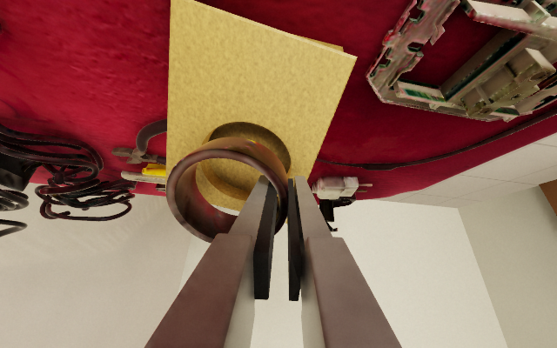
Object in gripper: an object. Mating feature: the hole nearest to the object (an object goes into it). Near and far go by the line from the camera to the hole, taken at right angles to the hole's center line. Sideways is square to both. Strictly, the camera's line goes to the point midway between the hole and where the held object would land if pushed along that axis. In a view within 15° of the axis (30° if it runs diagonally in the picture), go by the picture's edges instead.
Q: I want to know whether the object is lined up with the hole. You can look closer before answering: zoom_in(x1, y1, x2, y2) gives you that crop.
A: zoom_in(170, 110, 340, 280)
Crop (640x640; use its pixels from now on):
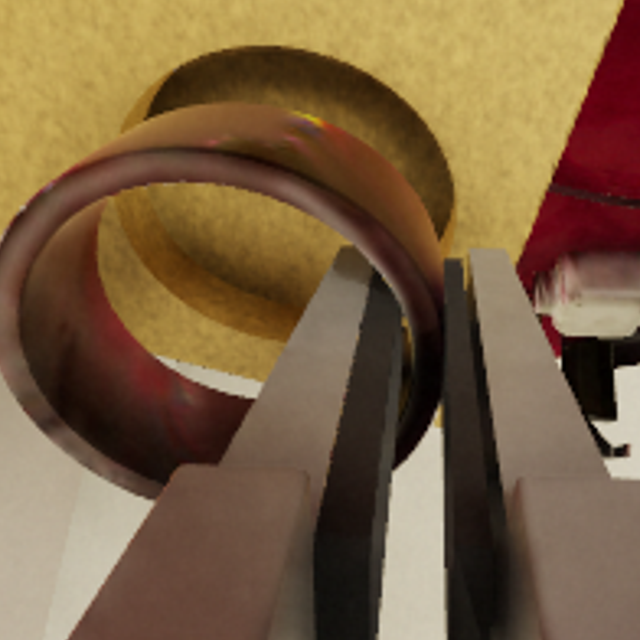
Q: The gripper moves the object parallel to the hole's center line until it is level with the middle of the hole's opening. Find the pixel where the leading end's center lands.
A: (279, 225)
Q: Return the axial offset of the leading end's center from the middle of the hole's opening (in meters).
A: 0.014
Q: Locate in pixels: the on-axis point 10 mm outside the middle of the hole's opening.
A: (268, 240)
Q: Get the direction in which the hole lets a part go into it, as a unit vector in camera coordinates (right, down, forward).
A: [0.04, -0.44, 0.90]
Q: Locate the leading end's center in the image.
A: (255, 276)
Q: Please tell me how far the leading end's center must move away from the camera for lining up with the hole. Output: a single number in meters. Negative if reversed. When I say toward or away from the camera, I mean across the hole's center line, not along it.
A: -0.003
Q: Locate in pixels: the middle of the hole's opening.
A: (284, 207)
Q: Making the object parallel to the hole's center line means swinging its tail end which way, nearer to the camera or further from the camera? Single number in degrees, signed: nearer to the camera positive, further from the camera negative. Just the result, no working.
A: -3
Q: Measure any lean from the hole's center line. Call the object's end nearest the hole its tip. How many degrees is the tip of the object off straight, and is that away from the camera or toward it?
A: 3°, away from the camera
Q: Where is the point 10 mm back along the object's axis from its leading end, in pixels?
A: (234, 317)
